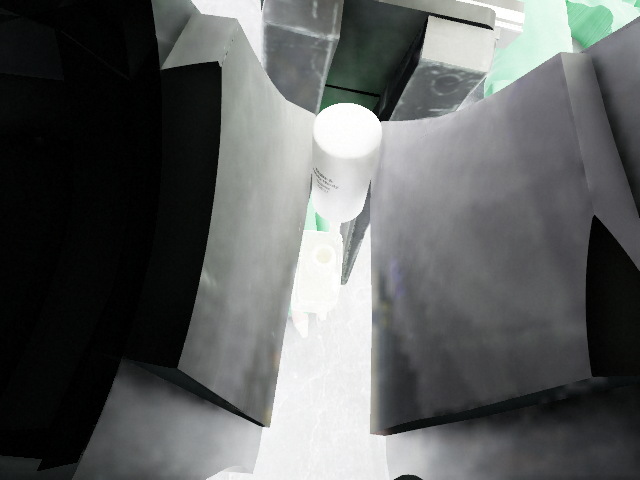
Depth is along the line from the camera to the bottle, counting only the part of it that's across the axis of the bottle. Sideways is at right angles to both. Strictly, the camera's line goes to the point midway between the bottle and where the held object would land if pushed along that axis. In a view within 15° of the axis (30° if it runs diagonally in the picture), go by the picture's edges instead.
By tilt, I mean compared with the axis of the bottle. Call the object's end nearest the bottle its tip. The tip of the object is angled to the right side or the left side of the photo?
It is angled to the right side.
